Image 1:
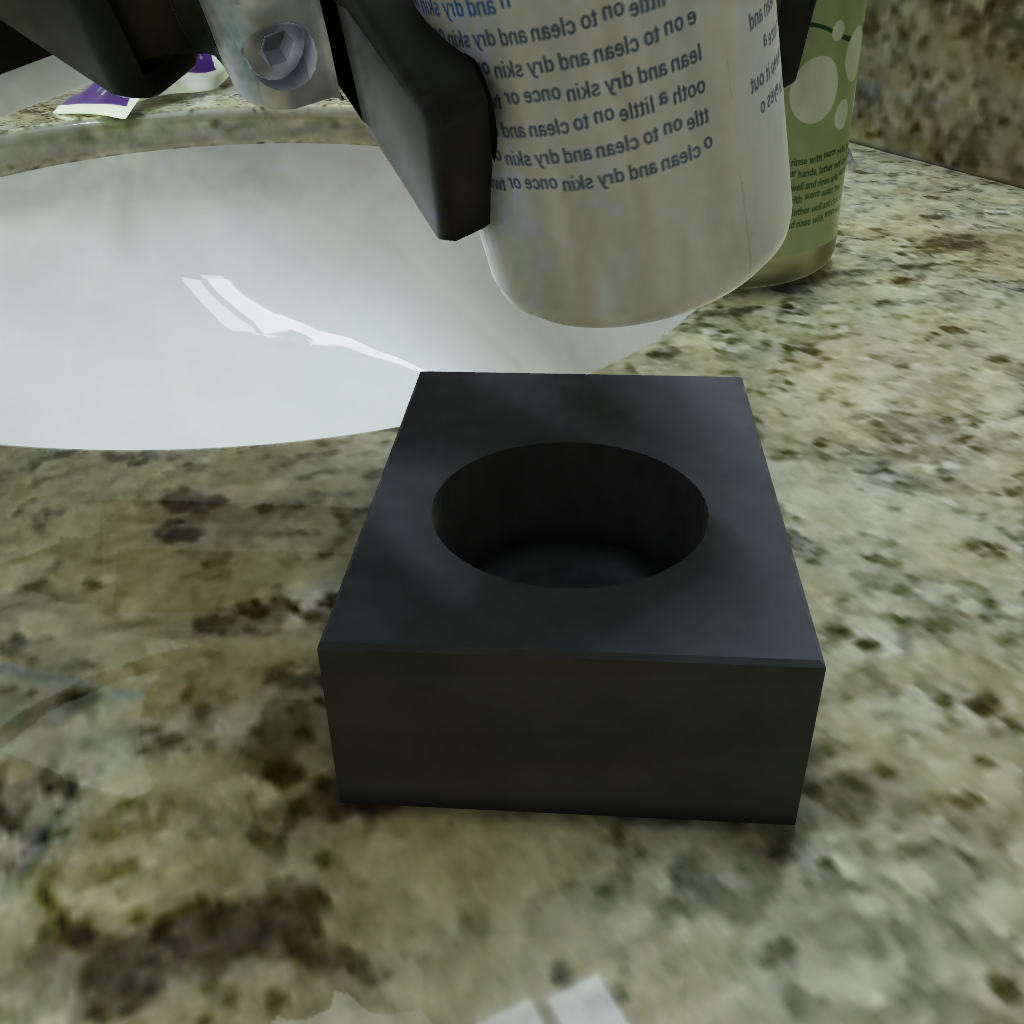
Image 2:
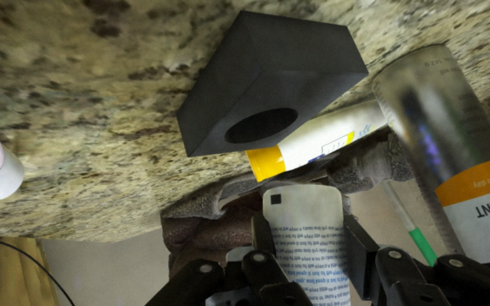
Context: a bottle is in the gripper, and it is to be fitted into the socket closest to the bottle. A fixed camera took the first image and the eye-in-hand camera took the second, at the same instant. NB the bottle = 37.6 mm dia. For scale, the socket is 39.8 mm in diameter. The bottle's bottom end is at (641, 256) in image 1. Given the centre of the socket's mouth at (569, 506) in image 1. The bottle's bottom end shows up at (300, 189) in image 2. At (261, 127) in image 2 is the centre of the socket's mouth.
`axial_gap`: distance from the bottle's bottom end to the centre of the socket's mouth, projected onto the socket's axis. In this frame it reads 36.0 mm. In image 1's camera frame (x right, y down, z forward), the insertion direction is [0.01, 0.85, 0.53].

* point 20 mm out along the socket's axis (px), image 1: (571, 379)
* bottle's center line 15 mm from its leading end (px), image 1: (619, 142)
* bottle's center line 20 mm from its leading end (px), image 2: (303, 231)
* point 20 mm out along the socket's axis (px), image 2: (274, 163)
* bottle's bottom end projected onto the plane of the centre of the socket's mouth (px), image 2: (276, 123)
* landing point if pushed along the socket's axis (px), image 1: (627, 499)

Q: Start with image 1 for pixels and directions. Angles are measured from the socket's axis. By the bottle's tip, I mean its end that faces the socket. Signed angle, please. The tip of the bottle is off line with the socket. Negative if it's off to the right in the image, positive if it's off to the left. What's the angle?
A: -13°

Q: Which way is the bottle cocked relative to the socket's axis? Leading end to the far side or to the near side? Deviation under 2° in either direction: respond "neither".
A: far side

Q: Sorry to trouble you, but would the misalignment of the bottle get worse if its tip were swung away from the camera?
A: Yes

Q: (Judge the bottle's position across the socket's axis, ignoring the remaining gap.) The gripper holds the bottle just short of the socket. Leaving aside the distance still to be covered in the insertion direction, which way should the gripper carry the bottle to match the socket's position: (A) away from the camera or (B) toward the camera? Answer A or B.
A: B

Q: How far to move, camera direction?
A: 2.6 mm toward the camera.

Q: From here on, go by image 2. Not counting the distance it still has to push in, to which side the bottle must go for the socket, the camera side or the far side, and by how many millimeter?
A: To the camera side, 3.6 mm.
